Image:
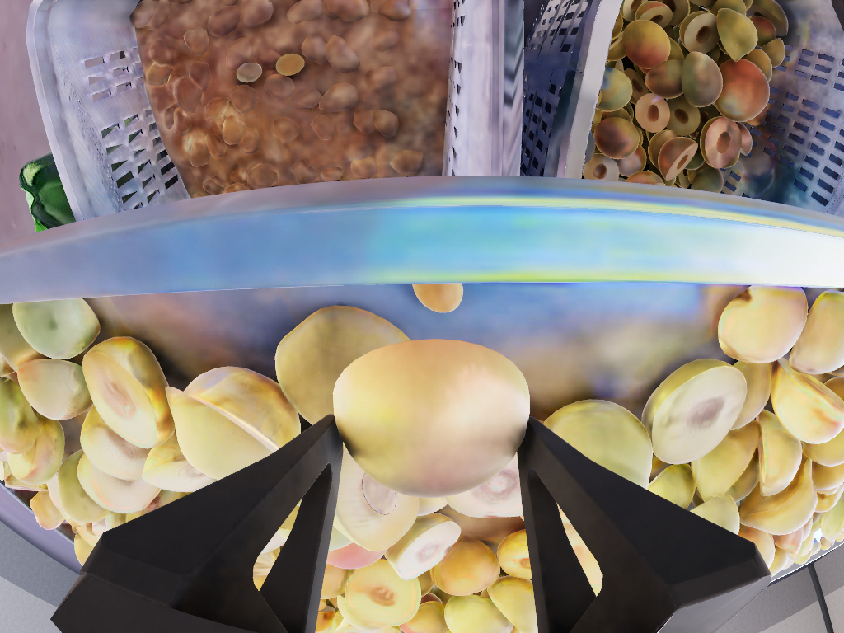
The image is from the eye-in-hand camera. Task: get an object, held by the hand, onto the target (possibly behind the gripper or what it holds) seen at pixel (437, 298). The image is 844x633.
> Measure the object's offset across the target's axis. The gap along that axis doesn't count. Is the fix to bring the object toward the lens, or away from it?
Toward the lens, 3.9 mm.
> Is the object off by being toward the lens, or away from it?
Away from the lens, 3.9 mm.
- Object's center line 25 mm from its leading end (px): x=432, y=486
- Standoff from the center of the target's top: 46.4 mm
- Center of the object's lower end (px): x=432, y=405
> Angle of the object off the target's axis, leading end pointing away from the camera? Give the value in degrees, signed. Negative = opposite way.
-5
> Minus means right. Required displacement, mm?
-2.0 mm
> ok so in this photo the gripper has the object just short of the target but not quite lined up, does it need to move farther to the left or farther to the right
farther to the right
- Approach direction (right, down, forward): [0.02, -0.62, 0.78]
